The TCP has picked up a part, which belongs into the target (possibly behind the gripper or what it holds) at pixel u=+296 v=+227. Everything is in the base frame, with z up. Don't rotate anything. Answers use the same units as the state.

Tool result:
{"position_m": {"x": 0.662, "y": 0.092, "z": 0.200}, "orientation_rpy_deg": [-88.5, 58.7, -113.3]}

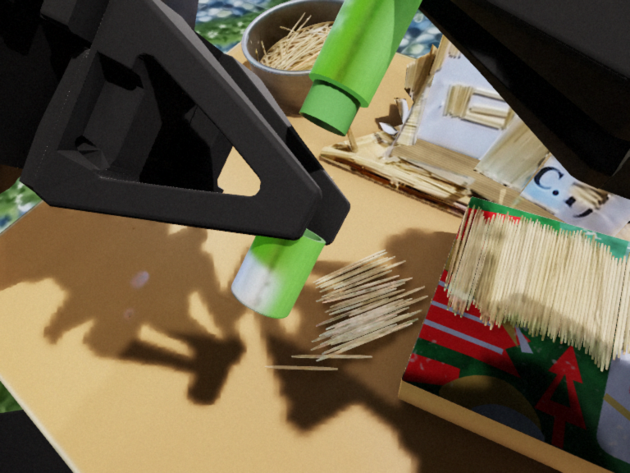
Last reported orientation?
[-88.5, 58.7, -113.3]
